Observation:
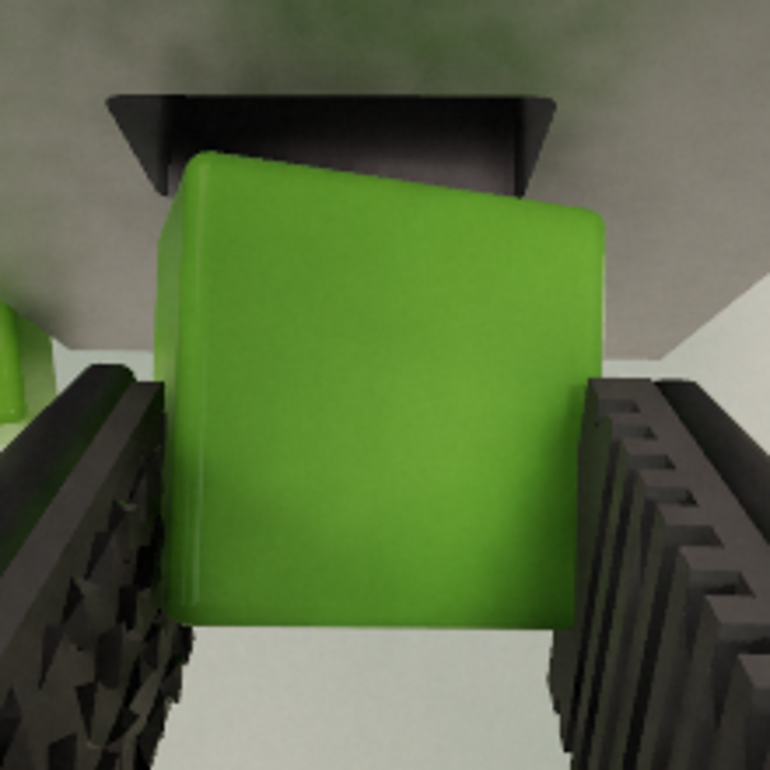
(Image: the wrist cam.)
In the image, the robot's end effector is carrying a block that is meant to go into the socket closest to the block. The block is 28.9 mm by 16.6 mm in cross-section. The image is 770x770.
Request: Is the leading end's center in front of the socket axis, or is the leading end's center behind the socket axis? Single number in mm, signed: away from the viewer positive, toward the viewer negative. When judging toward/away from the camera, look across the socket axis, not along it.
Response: -0.7
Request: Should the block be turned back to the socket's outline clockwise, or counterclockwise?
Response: counterclockwise
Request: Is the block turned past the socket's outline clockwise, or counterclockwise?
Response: clockwise
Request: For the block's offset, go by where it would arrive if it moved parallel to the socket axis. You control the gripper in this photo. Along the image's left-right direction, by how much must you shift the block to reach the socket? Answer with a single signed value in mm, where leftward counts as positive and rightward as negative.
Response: +3.0 mm
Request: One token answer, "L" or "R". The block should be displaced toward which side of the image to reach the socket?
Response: L
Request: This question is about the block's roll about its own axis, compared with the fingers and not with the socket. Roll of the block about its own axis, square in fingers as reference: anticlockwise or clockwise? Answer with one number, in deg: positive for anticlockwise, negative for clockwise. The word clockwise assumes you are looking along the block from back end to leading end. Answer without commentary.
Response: -19
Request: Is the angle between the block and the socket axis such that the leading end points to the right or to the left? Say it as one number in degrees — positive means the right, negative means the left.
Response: 0
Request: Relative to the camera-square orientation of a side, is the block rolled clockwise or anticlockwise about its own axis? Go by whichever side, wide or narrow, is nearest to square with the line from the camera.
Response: Clockwise
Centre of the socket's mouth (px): [334, 154]
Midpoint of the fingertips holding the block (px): [382, 533]
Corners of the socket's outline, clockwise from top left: [99, 94], [560, 96], [521, 201], [160, 198]
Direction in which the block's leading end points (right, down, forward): [0.03, -1.00, 0.05]
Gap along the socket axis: 4.9 mm
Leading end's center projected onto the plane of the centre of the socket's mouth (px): [375, 150]
